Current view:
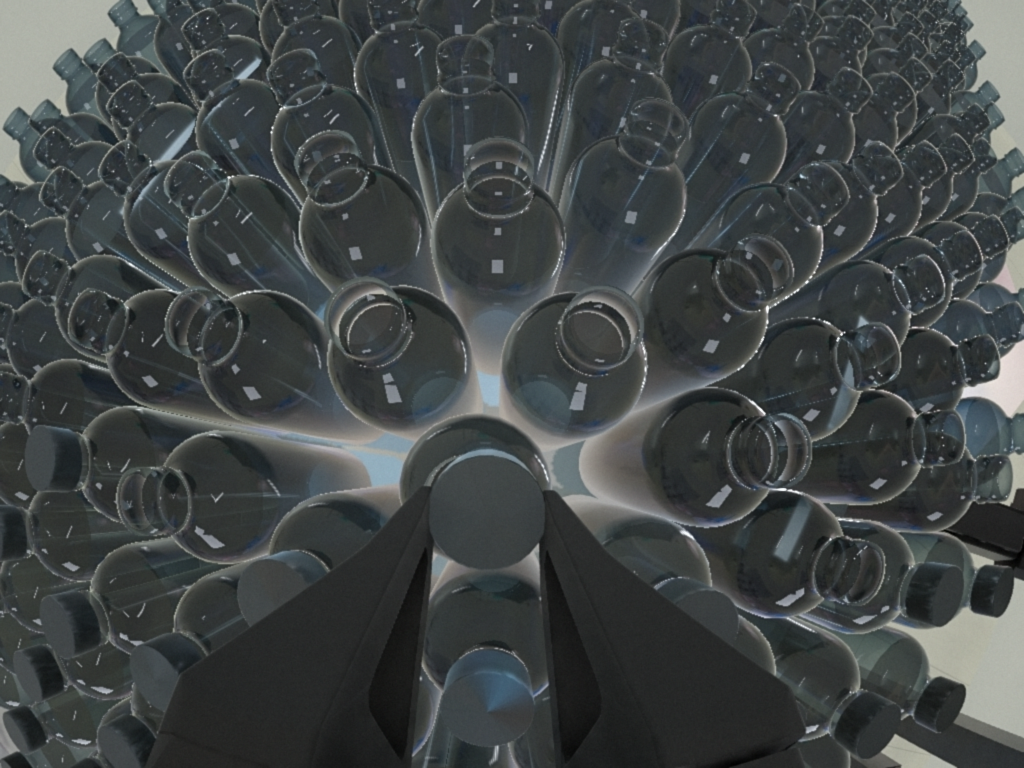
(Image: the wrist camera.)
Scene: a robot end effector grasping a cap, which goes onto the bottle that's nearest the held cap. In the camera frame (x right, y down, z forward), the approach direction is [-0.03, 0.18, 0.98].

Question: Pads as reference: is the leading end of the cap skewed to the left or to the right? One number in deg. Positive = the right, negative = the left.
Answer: 0
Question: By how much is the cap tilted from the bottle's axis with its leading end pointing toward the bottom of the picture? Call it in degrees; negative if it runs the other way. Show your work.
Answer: Leading end at (487, 501)
10 mm back along its center line: (487, 508)
If it were straight, that would be at (486, 504)
The difference has a component of 4.9 px toward the bottom of the picture
At about 4.03 px/mm, that's 4.9 / 4.03 = 1.2 mm
Its tail end leans asin(1.2 / 10) = 7° that way, so its leading end points toward the top of the picture
Answer: -7
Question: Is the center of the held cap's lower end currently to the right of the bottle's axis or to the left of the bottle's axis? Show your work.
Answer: Leading end at (487, 501), bottle at (465, 499)
Gap along the axis ≈ 5.1 mm
Pushed straight on, it lands at (487, 499)
Its miss has a component of 22.4 px to the right
Scale that way ≈ 3.59 px/mm
Offset = 22.4 / 3.59 = 6.2 mm
Answer: right
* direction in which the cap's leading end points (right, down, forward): [-0.05, 0.06, 1.00]
